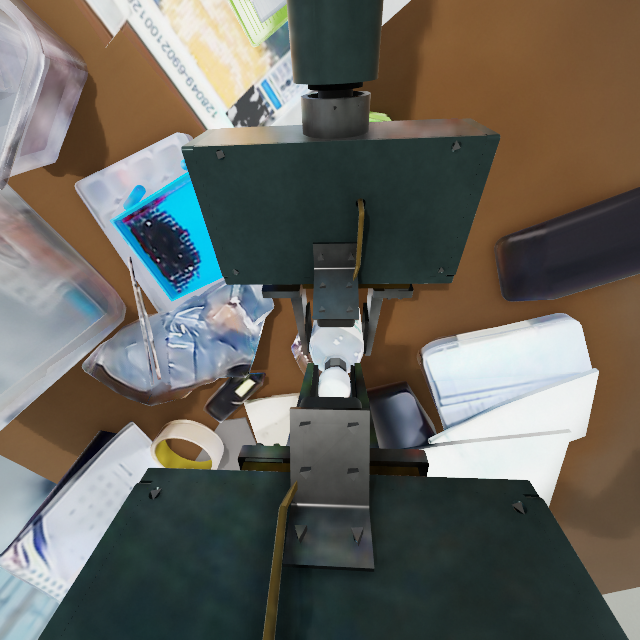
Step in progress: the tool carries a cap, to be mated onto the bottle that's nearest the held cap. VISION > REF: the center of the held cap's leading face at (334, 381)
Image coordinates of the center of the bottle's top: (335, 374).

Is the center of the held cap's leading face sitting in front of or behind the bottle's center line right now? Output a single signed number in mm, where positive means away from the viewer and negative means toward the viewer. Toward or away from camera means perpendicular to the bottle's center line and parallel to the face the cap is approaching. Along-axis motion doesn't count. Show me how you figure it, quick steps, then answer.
Leading end at (334, 381), bottle at (335, 374)
Gap along the axis ≈ 11.8 mm
Pushed straight on, it lands at (334, 371)
Its miss has a component of 3.3 px toward the viewer
Scale that way ≈ 1.09 px/mm
Offset = 3.3 / 1.09 = 3.0 mm
So: -3.0
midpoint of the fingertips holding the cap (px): (334, 377)
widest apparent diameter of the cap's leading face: 32 px
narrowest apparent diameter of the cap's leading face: 27 px
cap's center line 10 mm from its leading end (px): (334, 389)
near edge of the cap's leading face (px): (334, 367)
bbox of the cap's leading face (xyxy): [318, 367, 350, 394]
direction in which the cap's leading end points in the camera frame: [0.07, -0.35, 0.94]
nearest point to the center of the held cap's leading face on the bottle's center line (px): (335, 385)
